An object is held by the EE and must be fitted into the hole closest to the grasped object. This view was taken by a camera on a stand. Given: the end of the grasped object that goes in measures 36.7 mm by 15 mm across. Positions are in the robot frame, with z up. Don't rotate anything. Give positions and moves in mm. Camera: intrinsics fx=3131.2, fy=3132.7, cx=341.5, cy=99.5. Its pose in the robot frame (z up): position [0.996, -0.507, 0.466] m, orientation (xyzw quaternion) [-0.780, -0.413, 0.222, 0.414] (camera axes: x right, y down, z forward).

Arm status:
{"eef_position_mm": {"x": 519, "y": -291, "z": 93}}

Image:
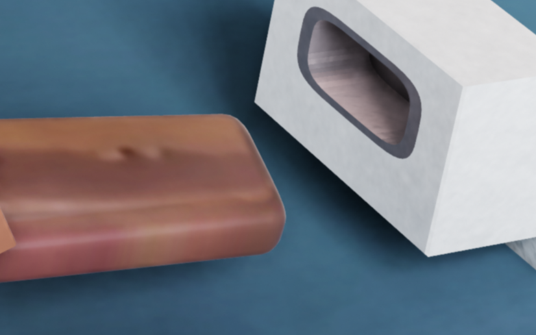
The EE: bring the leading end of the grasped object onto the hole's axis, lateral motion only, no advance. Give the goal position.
{"x": 512, "y": -287, "z": 110}
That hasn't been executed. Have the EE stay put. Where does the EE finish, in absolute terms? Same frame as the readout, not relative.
{"x": 519, "y": -291, "z": 93}
